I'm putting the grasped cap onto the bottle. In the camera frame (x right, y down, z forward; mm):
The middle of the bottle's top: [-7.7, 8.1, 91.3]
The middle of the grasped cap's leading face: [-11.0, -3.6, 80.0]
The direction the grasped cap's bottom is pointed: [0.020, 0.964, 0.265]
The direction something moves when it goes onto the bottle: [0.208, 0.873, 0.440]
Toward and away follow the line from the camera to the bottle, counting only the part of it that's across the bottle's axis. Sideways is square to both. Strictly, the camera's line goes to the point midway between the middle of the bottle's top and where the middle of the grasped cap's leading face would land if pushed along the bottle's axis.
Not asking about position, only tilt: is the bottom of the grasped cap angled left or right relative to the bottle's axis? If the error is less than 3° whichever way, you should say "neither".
Left

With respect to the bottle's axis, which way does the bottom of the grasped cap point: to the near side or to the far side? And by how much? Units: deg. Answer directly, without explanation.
Near side, 9°

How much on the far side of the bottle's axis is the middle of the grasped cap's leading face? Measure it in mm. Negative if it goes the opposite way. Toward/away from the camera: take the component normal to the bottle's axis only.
-4.7

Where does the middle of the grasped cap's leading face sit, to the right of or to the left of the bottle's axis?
Left
